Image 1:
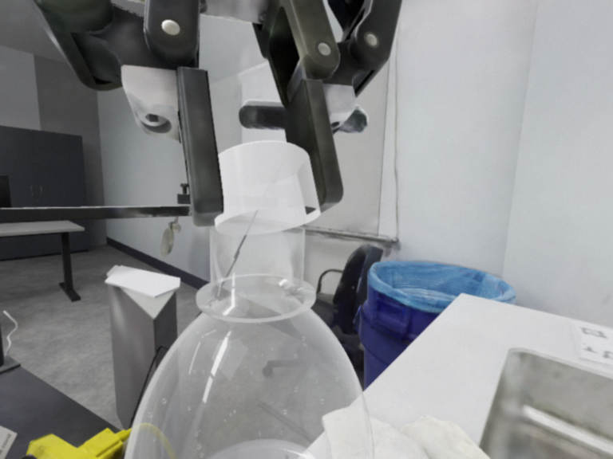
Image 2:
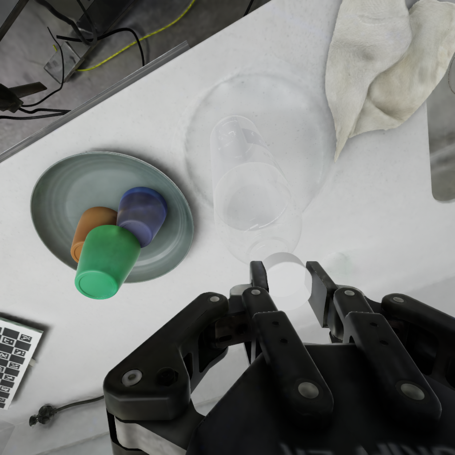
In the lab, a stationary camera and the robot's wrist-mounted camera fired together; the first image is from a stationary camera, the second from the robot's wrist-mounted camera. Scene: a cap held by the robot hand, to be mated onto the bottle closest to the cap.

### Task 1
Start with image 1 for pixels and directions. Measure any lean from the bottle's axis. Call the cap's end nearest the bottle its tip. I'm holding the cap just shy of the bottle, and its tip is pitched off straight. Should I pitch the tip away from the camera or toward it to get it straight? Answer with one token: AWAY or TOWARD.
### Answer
AWAY

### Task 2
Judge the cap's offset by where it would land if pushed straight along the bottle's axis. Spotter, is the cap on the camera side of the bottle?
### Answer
No

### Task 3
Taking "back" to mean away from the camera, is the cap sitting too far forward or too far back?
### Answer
too far back

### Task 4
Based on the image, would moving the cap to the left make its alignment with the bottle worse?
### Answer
No

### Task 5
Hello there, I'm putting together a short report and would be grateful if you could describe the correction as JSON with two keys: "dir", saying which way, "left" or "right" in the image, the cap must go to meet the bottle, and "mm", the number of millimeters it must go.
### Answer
{"dir": "left", "mm": 3.1}

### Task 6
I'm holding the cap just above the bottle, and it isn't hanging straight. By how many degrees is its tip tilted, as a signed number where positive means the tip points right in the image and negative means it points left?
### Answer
10°
